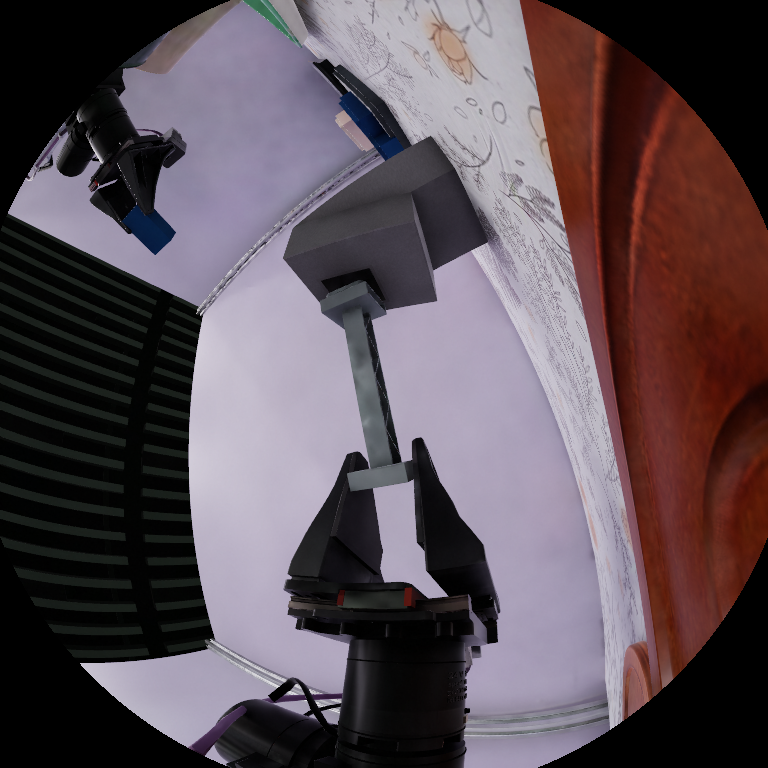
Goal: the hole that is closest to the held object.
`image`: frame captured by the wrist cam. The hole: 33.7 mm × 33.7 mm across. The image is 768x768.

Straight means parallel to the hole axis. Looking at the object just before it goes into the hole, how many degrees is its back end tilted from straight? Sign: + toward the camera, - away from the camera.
-4°
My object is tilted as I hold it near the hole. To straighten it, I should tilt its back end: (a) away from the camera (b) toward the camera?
b
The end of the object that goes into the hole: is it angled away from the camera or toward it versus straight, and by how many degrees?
Toward the camera, 4°
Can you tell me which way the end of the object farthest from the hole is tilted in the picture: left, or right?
Right
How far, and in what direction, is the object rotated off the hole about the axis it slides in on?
4 degrees counterclockwise
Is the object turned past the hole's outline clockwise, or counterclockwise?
counterclockwise
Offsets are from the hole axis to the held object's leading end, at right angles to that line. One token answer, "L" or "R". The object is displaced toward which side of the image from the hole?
L
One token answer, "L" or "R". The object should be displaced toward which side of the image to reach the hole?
R
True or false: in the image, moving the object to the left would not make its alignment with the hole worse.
False
